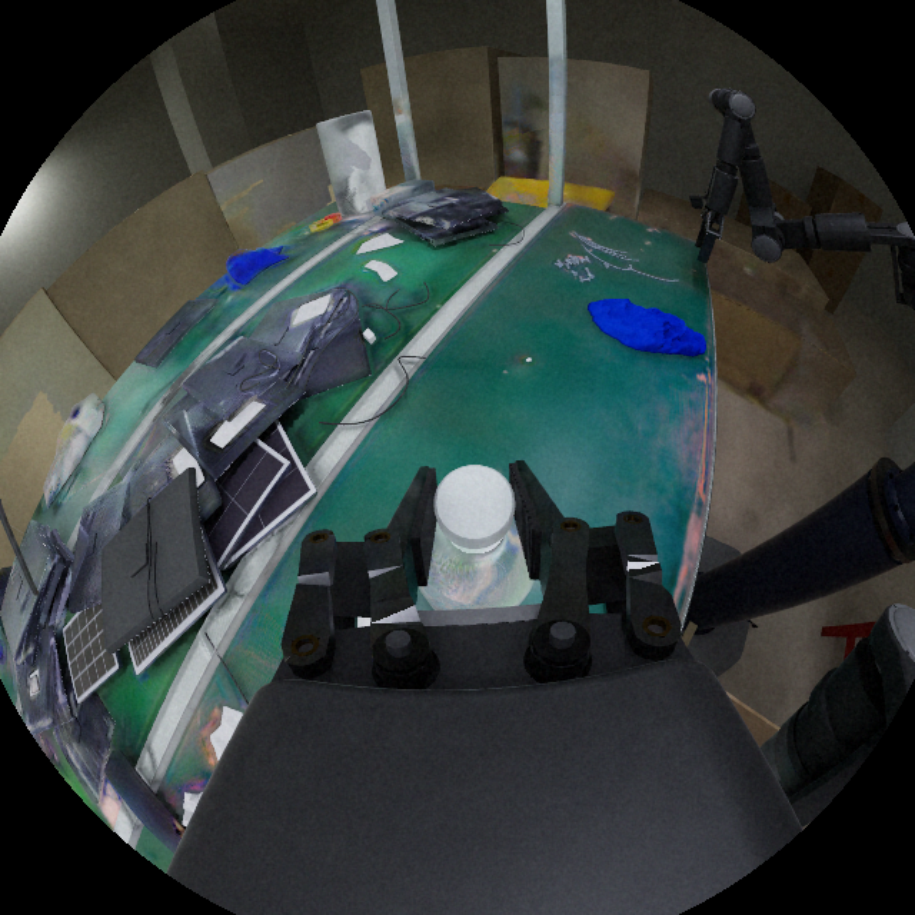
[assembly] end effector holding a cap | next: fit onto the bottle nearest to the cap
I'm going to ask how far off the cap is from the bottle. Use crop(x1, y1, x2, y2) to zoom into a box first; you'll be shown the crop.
crop(380, 430, 530, 580)
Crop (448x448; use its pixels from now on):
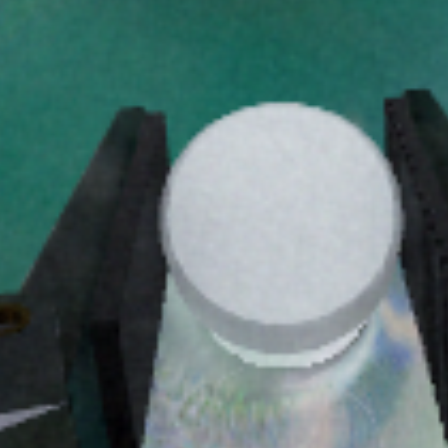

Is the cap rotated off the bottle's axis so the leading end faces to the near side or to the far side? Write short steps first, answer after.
Leading end at (282, 243)
10 mm back along its center line: (281, 225)
If it were straight, that would be at (280, 218)
The difference has a component of 7.6 px to the near side
At about 6.23 px/mm, that's 7.6 / 6.23 = 1.2 mm
Its upper end leans asin(1.2 / 10) = 7° that way, so its leading end points to the far side
Answer: Far side

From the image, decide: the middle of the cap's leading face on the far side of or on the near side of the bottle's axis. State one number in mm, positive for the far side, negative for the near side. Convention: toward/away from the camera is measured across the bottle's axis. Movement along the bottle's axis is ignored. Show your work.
Leading end at (282, 243), bottle at (285, 282)
Gap along the axis ≈ 13.7 mm
Pushed straight on, it lands at (285, 273)
Its miss has a component of 9.3 px to the far side
Scale that way ≈ 5.57 px/mm
Offset = 9.3 / 5.57 = 1.7 mm
Answer: 1.7

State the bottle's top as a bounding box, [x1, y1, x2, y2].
[197, 202, 374, 368]

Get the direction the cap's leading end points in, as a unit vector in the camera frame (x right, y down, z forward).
[0.06, 0.40, 0.91]

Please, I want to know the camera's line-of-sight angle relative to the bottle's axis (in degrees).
20

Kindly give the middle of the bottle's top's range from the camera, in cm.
17.6 cm

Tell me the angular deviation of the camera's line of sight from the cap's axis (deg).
15
